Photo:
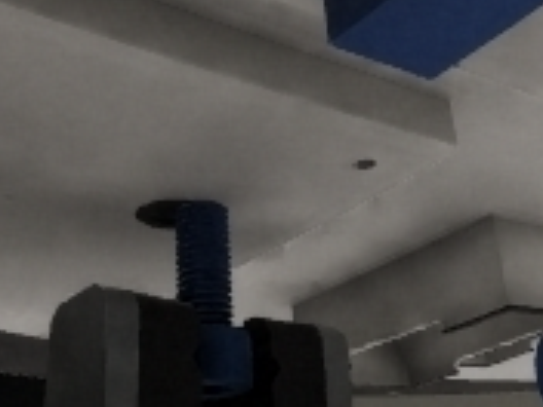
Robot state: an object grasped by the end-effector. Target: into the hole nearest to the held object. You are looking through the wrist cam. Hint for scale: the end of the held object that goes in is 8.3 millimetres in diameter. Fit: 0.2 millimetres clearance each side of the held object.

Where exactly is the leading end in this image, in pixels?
[201, 208]
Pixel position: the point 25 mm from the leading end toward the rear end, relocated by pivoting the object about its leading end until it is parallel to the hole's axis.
[206, 366]
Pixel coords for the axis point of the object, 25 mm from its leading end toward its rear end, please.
[205, 365]
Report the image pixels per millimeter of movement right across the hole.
6.4
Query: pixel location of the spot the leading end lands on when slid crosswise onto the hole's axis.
[175, 219]
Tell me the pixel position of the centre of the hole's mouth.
[175, 215]
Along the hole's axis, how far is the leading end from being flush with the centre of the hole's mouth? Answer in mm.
0.7 mm
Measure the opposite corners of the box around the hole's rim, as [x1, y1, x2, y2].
[147, 204, 203, 225]
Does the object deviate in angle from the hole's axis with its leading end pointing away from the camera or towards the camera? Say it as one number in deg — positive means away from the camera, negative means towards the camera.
1
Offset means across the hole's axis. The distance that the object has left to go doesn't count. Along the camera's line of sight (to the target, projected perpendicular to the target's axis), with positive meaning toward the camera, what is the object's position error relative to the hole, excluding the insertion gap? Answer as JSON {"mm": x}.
{"mm": 4.3}
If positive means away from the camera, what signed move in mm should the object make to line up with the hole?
+4.3 mm
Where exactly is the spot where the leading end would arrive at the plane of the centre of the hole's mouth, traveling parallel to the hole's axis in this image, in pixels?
[201, 204]
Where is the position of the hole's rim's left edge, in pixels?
[147, 215]
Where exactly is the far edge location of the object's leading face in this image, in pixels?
[201, 219]
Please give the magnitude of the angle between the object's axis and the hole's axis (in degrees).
1 degree
